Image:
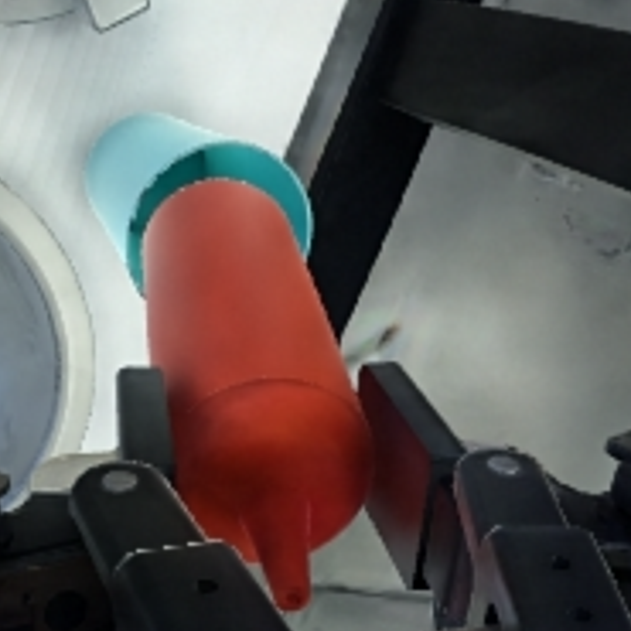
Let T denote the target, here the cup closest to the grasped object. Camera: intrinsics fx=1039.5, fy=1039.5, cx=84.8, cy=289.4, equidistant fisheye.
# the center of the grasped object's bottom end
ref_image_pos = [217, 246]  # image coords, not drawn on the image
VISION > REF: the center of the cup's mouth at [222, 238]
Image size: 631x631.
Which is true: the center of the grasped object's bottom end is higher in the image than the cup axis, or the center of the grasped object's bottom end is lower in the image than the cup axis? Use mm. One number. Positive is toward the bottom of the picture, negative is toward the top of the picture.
-4.3
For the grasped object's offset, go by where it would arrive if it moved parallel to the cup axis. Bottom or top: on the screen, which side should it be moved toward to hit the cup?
bottom
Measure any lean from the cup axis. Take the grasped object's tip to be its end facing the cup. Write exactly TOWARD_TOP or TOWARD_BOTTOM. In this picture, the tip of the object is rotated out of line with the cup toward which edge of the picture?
TOWARD_TOP
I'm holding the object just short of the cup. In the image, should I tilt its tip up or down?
Down
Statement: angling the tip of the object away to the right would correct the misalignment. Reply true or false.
false
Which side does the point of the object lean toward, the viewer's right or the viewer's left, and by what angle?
The viewer's right, 14°
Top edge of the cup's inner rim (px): [225, 145]
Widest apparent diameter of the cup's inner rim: 190 px
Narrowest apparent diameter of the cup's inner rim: 169 px
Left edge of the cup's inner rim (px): [129, 245]
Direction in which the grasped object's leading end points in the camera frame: [0.02, -0.46, 0.89]
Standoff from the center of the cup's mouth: 18.5 mm
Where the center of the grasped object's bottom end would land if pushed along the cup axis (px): [191, 224]
